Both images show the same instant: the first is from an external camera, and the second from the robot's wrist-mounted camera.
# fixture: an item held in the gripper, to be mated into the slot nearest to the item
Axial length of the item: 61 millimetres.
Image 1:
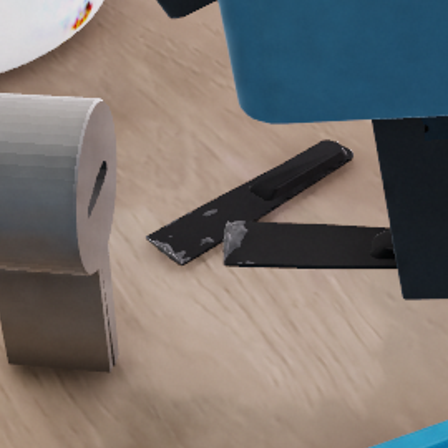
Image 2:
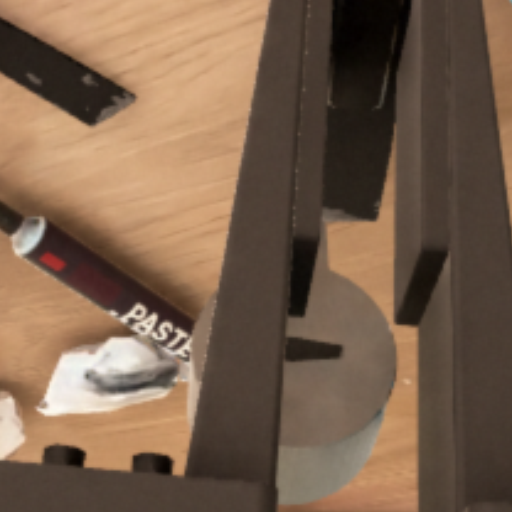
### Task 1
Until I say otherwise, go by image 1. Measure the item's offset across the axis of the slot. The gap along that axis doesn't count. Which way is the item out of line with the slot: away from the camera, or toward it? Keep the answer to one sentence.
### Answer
It is out of line away from the camera.
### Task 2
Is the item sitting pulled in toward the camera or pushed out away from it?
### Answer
Pushed out away from the camera, 3 mm.
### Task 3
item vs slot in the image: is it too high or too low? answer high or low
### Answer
low
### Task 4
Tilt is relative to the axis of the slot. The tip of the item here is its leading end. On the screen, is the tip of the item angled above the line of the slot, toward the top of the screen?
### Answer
No
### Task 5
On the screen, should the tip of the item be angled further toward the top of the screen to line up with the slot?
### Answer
Yes
